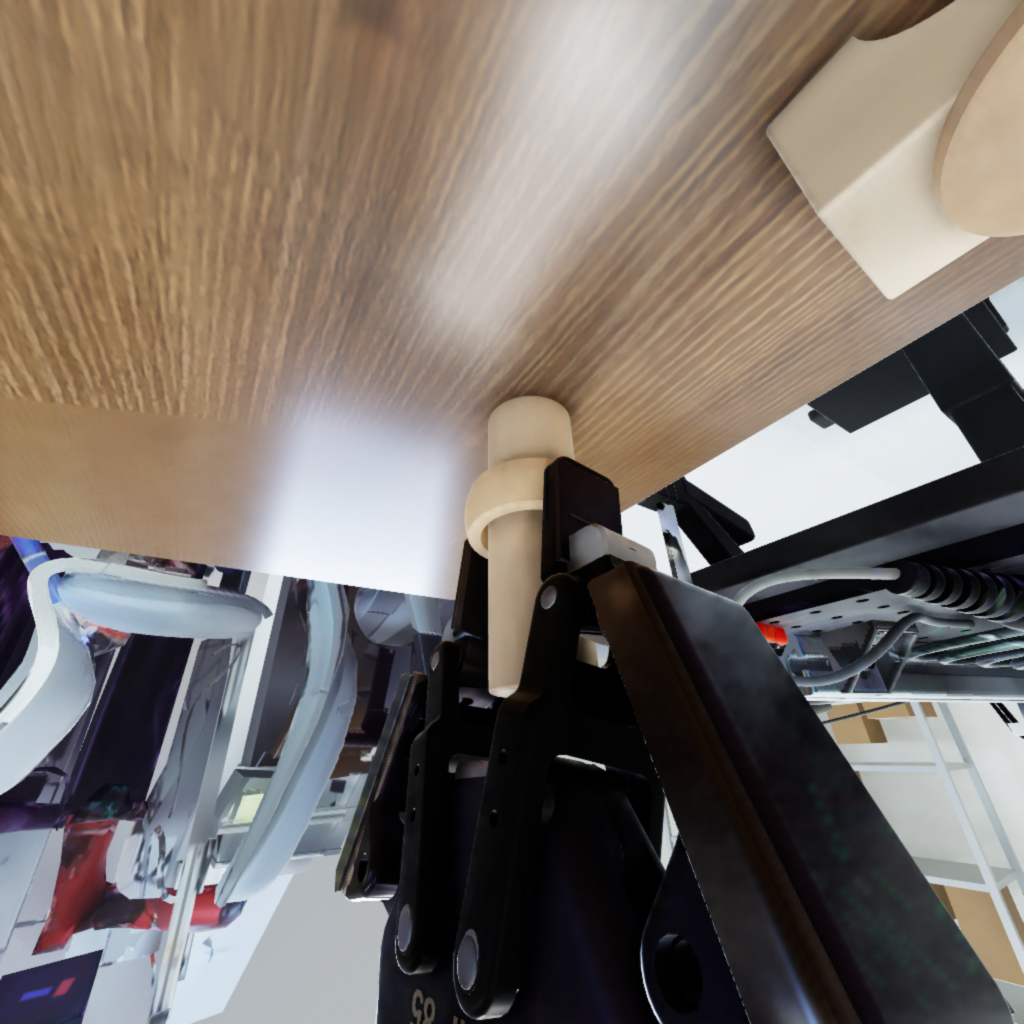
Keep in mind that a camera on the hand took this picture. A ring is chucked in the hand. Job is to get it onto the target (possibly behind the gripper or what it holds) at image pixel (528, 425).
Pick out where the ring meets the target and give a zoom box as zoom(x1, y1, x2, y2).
zoom(400, 340, 620, 560)
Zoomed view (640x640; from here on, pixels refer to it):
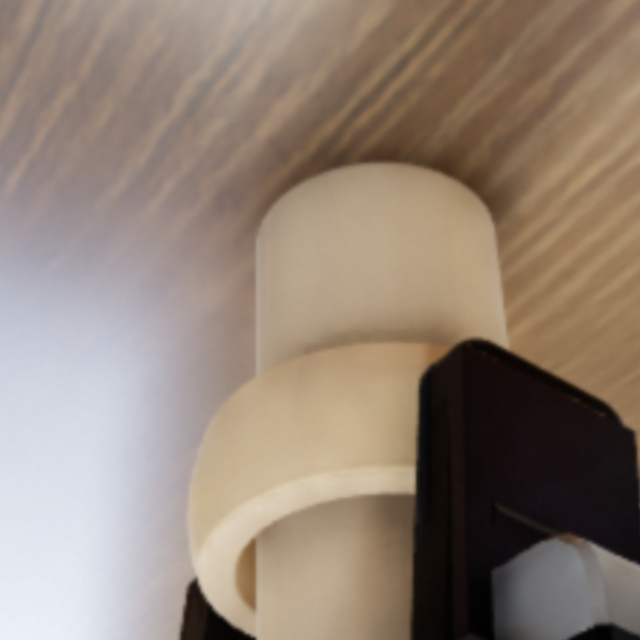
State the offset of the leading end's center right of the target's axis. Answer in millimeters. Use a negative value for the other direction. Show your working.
Leading end at (382, 456), target at (374, 248)
Gap along the axis ≈ 29.5 mm
Pushed straight on, it lands at (370, 249)
Its miss has a component of 4.5 px left
Scale that way ≈ 8.13 px/mm
Offset = 4.5 / 8.13 = 0.6 mm
=> -0.6
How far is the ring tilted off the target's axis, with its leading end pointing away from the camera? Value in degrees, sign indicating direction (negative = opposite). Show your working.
Leading end at (382, 456)
10 mm back along its center line: (385, 531)
If it were straight, that would be at (386, 535)
The difference has a component of 3.9 px toward the camera
At about 4.14 px/mm, that's 3.9 / 4.14 = 0.9 mm
Its back end leans asin(0.9 / 10) = 5° that way, so its leading end points away from the camera
=> 5
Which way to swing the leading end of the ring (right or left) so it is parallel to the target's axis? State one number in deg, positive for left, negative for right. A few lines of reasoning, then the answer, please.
Leading end at (382, 456)
10 mm back along its center line: (385, 531)
If it were straight, that would be at (386, 535)
The difference has a component of 1.1 px left
At about 9.24 px/mm, that's 1.1 / 9.24 = 0.1 mm
Its back end leans asin(0.1 / 10) = 1° that way, so its leading end points right
=> 1
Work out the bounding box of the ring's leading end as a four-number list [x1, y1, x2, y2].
[200, 337, 565, 550]
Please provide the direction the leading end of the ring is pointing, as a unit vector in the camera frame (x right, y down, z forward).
[-0.01, -0.83, 0.55]
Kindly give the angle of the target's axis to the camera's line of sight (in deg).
51
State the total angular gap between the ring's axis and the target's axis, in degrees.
5
